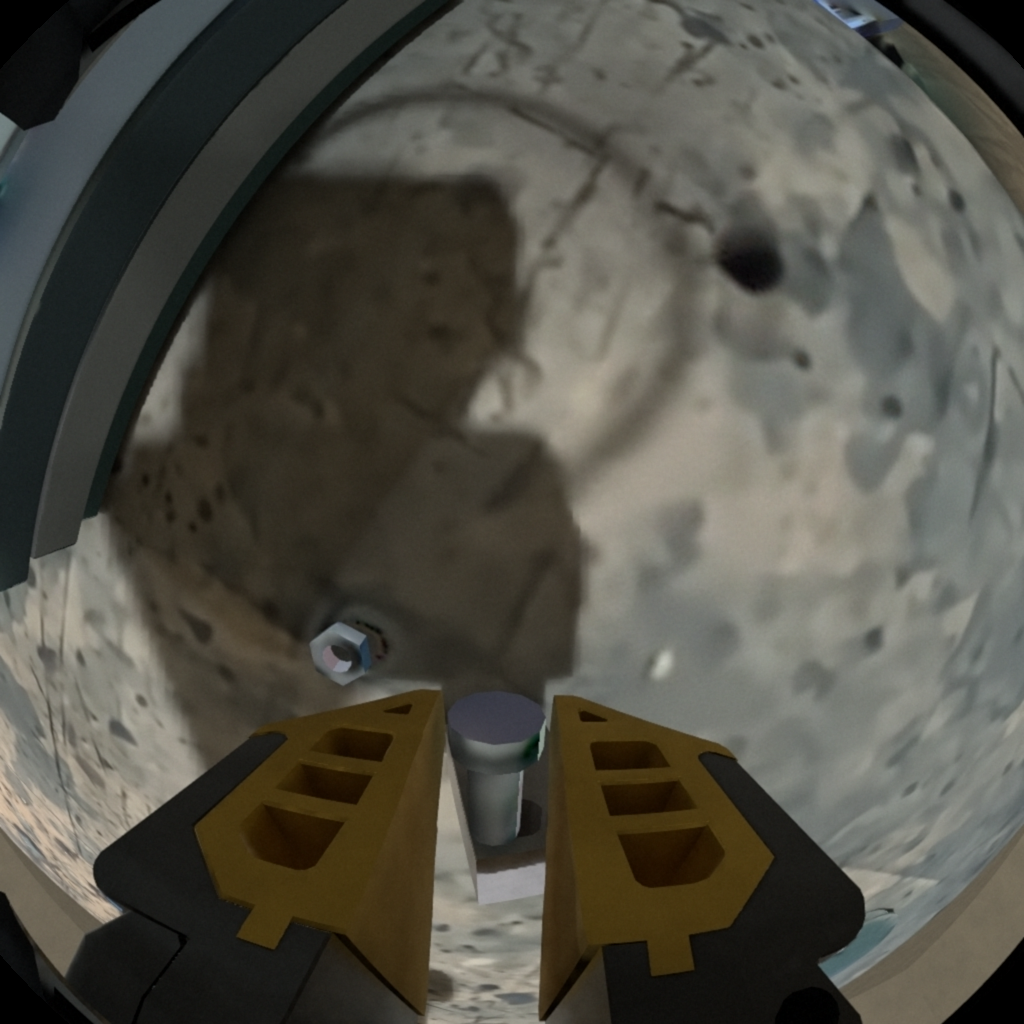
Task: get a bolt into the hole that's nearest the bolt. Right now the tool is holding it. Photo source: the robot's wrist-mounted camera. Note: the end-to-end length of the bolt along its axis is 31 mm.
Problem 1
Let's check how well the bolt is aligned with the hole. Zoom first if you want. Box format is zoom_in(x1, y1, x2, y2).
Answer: zoom_in(360, 620, 640, 900)
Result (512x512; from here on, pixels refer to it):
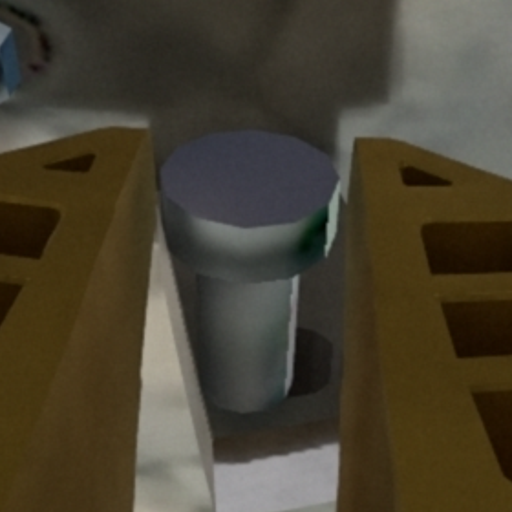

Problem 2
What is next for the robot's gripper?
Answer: Swing the bolt's tail end 2 deg toward the viewer, pivoting on its leading end. Move the bolt 5.3 mm to the right and 5.2 mm away from the viewer. Then guide it straight in.

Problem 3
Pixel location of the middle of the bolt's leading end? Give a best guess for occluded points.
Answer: (244, 379)

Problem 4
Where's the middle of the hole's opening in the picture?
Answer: (289, 360)

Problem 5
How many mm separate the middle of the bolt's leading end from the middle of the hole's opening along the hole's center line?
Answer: 2.1 mm

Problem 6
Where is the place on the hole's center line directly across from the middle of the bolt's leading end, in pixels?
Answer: (289, 349)

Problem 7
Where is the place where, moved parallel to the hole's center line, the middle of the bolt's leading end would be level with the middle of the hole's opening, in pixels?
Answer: (244, 390)
